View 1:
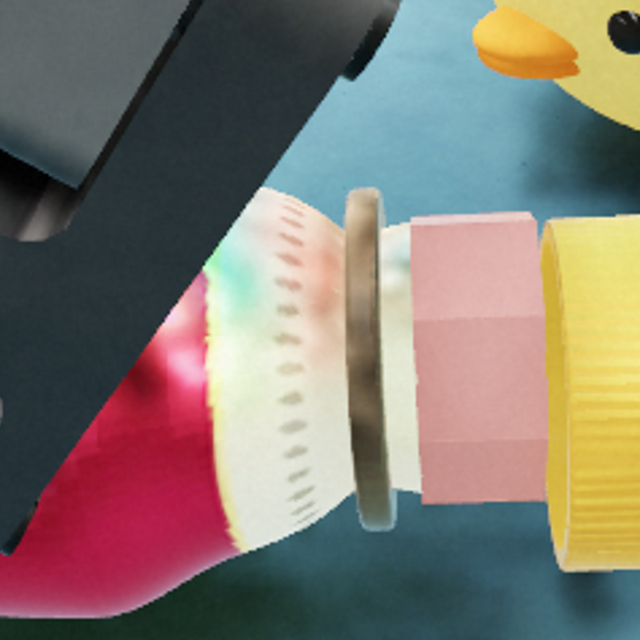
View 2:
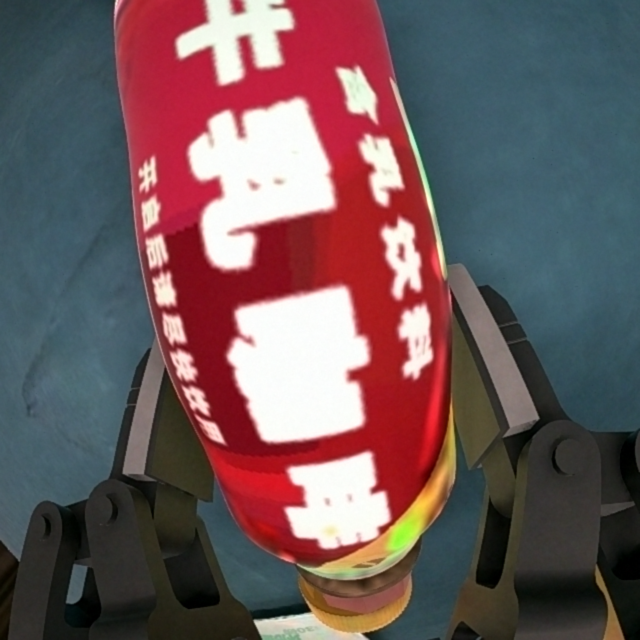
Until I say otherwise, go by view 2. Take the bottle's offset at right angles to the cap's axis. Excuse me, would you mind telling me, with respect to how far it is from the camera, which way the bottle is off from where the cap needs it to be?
Too near the camera
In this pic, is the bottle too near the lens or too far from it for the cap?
Too near
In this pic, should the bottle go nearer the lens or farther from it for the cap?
Farther
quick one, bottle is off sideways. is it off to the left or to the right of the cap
to the right
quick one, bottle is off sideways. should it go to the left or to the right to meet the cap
to the left
